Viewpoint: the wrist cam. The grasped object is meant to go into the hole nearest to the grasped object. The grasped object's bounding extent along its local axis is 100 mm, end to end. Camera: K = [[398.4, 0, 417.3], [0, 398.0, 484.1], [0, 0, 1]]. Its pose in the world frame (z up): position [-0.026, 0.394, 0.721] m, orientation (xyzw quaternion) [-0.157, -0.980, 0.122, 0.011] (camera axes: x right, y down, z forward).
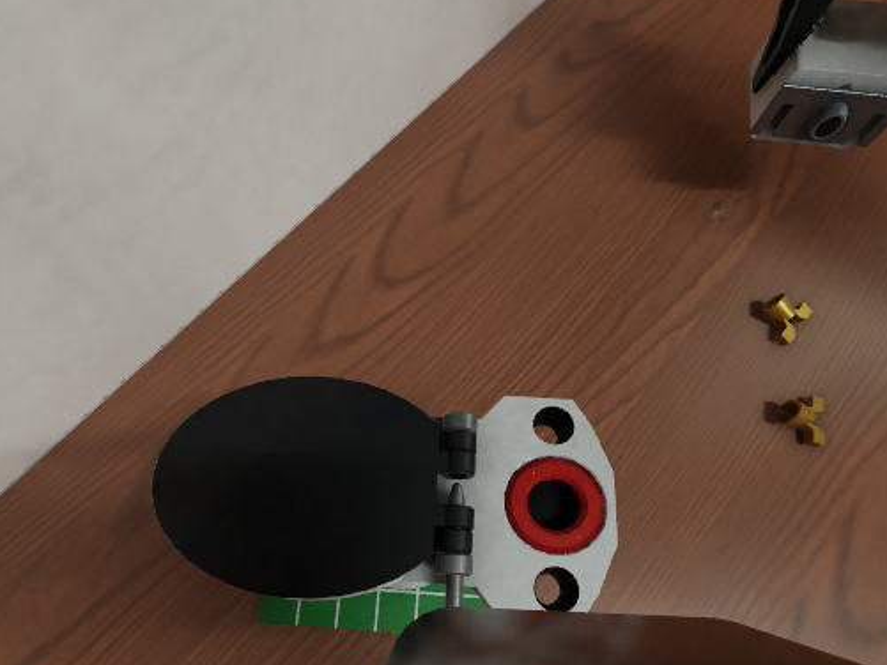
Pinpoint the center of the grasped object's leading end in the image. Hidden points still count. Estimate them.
[457, 482]
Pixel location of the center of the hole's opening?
[457, 475]
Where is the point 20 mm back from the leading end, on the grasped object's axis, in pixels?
[455, 537]
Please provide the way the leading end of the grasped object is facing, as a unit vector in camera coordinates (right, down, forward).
[0.05, -0.97, 0.24]
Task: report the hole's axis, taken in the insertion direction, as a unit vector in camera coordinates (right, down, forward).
[0.07, -0.97, 0.23]
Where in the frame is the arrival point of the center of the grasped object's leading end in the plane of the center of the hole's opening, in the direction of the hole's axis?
[457, 474]
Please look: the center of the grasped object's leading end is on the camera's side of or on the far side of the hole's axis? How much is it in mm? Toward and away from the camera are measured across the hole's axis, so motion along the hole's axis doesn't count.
Can't tell exactly from this view: probably between 6.0 mm to the camera's side and 5.0 mm to the far side. I'd look again from closer, or from another side.
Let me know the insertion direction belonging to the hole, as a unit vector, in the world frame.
[-0.37, -0.93, 0.01]
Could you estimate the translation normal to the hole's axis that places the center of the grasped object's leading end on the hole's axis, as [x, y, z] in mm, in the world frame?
[-0.2, 0.1, -1.6]
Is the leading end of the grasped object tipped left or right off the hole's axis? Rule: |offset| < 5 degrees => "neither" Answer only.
neither
